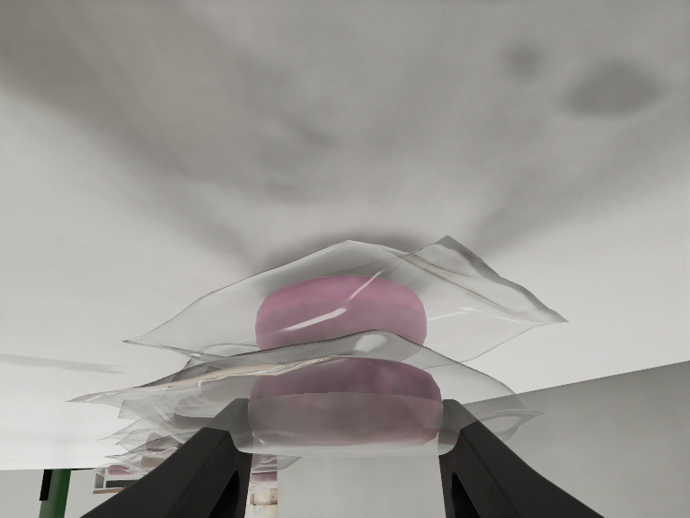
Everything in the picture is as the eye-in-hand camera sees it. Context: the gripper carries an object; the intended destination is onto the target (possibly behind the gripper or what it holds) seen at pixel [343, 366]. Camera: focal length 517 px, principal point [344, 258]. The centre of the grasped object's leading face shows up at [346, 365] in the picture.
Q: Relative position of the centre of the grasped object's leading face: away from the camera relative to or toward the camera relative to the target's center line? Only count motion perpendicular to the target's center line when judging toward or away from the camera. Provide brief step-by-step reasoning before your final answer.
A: Leading end at [346, 365], target at [343, 366]
Gap along the axis ≈ 1.3 mm
Pushed straight on, it lands at [346, 359]
Its miss has a component of 6.1 px toward the camera
Scale that way ≈ 0.92 px/mm
Offset = 6.1 / 0.92 = 6.6 mm
Answer: toward

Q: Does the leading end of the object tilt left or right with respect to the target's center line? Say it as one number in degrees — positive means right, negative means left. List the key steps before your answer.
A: Leading end at [346, 365]
10 mm back along its center line: [346, 411]
If it were straight, that would be at [349, 411]
The difference has a component of 2.5 px left
At about 4.62 px/mm, that's 2.5 / 4.62 = 0.5 mm
Its back end leans asin(0.5 / 10) = 3° that way, so its leading end points right
Answer: +3

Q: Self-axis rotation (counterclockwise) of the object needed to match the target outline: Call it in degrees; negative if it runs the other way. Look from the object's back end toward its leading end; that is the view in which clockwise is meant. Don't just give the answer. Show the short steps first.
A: Across its leading end, its midline runs from [264, 377] to [450, 349]
Matched to the target, that would run from [267, 378] to [448, 349]
So it's rolled about 2° clockwise
Answer: +2

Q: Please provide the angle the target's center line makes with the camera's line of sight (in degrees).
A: 78°

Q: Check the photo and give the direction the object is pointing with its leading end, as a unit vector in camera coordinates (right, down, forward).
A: [0.00, -0.92, 0.40]

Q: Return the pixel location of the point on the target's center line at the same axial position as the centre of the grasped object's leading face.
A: [344, 371]

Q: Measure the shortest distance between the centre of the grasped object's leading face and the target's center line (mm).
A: 6.7 mm
